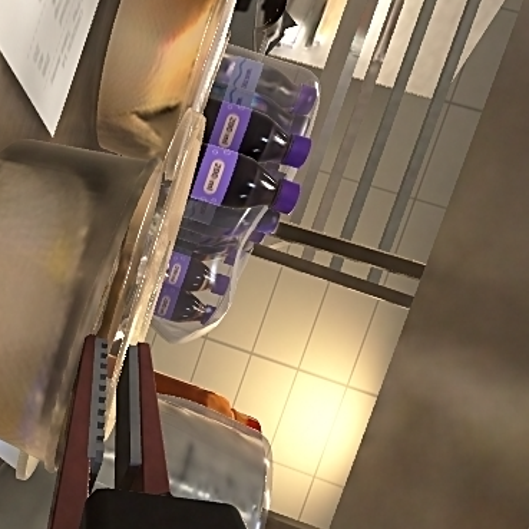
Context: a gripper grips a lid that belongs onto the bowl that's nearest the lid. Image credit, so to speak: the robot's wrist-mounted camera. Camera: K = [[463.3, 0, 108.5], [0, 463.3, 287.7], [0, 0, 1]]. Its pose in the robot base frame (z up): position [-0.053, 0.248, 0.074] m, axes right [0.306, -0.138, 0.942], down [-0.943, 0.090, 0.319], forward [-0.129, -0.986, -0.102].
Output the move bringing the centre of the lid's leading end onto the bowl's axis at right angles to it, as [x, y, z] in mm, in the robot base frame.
[-20.2, 2.7, 0.0]
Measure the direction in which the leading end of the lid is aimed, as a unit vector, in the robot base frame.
[-0.03, -0.03, -1.00]
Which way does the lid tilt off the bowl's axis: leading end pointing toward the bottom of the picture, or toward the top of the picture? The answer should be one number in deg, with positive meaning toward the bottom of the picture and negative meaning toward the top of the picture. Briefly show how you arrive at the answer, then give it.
Leading end at [143, 278]
10 mm back along its center line: [164, 284]
If it were straight, that would be at [164, 285]
The difference has a component of 0.6 px toward the top of the picture
At about 2.2 px/mm, that's 0.6 / 2.2 = 0.3 mm
Its back end leans asin(0.3 / 10) = 2° that way, so its leading end points toward the bottom of the picture
Final answer: 2
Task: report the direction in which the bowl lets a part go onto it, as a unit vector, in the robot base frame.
[0.00, 0.00, -1.00]
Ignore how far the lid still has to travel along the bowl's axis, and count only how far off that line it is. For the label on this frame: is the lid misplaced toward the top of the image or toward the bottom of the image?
Top
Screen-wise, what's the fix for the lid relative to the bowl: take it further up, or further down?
Take it further down on the screen.
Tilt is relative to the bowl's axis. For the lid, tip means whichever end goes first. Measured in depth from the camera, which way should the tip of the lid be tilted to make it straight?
Toward the camera
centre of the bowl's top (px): [113, 314]
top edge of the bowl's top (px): [164, 165]
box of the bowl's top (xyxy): [52, 157, 164, 473]
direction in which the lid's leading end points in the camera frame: [-0.95, -0.29, 0.14]
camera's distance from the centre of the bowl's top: 21.3 cm
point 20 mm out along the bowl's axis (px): [154, 328]
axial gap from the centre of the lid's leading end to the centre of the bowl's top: 7.7 mm
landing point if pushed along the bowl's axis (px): [127, 272]
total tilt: 3°
